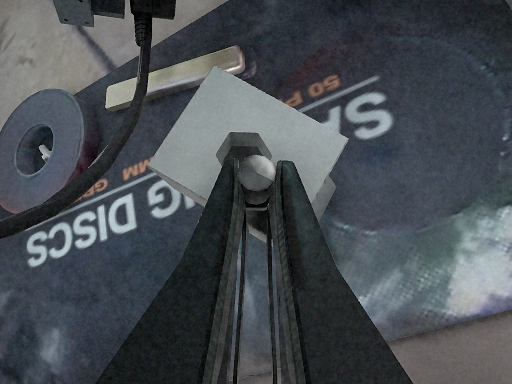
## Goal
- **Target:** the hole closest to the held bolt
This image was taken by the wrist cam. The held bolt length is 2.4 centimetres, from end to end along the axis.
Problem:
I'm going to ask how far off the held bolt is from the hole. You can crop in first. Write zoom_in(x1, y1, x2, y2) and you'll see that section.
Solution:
zoom_in(150, 130, 350, 330)
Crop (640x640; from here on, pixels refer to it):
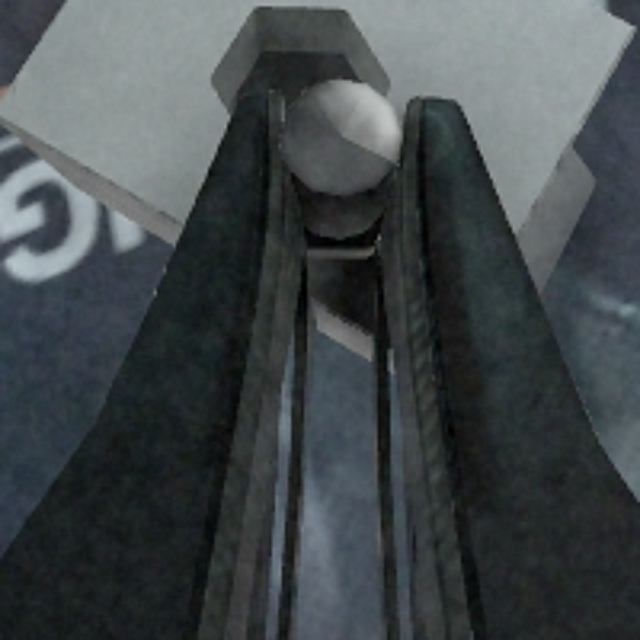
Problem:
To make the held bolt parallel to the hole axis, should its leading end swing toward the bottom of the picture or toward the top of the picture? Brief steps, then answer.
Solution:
Leading end at [336, 203]
20 mm back along its center line: [342, 150]
If it were straight, that would be at [340, 157]
The difference has a component of 7.0 px toward the top of the picture
At about 13.1 px/mm, that's 7.0 / 13.1 = 0.5 mm
Its back end leans asin(0.5 / 20) = 1° that way, so its leading end points toward the bottom of the picture
So: up
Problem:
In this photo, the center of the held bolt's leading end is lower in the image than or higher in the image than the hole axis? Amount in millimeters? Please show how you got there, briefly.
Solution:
Leading end at [336, 203], hole at [300, 82]
Gap along the axis ≈ 2.3 mm
Pushed straight in, it lands at [336, 207]
Its miss has a component of 125.4 px toward the bottom of the picture
Scale that way ≈ 10.23 px/mm
Offset = 125.4 / 10.23 = 12.3 mm
So: 12.3 mm lower
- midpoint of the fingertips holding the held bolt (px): [337, 154]
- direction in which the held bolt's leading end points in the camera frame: [-0.02, 0.20, 0.98]
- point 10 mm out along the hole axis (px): [298, 50]
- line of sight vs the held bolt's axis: 11 deg
